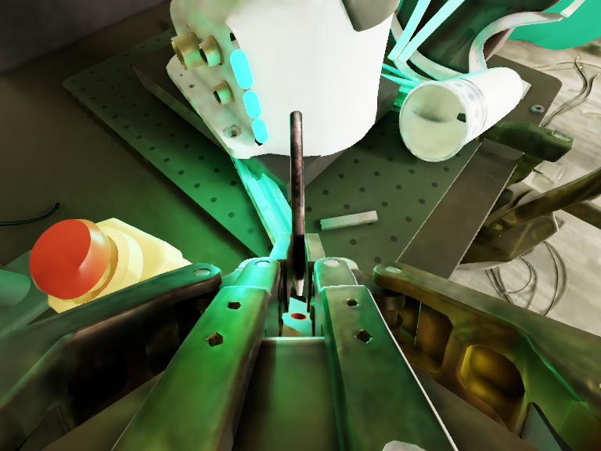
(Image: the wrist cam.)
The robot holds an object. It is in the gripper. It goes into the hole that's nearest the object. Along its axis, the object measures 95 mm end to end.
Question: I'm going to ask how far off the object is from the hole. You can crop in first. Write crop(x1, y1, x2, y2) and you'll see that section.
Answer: crop(260, 230, 360, 330)
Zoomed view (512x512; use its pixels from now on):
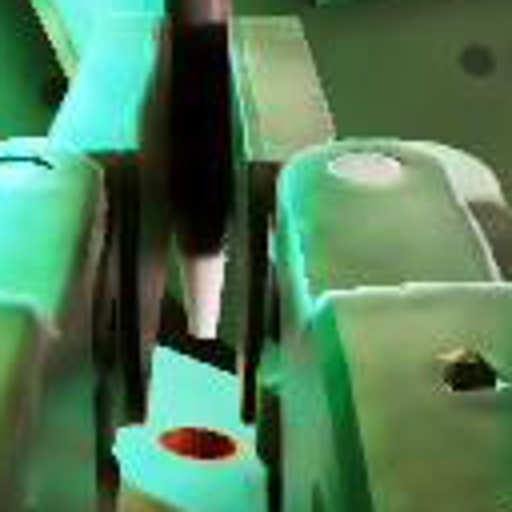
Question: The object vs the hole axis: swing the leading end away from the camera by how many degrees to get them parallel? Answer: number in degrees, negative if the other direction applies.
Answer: +1.0
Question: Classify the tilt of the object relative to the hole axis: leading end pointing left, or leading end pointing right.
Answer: Right
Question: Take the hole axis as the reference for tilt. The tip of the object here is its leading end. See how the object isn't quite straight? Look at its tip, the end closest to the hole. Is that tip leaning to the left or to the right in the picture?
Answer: Right
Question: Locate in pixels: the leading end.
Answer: (202, 336)
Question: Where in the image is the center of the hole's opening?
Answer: (197, 442)
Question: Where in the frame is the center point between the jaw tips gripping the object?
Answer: (200, 113)
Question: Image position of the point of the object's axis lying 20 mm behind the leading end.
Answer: (198, 137)
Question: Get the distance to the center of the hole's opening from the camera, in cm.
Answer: 13.2 cm
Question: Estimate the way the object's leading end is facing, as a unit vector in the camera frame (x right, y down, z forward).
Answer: [0.02, 1.00, -0.01]
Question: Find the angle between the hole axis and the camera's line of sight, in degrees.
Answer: 68.6
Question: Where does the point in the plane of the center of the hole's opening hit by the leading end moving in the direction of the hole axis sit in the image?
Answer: (198, 443)
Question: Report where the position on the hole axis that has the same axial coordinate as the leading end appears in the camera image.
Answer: (201, 335)
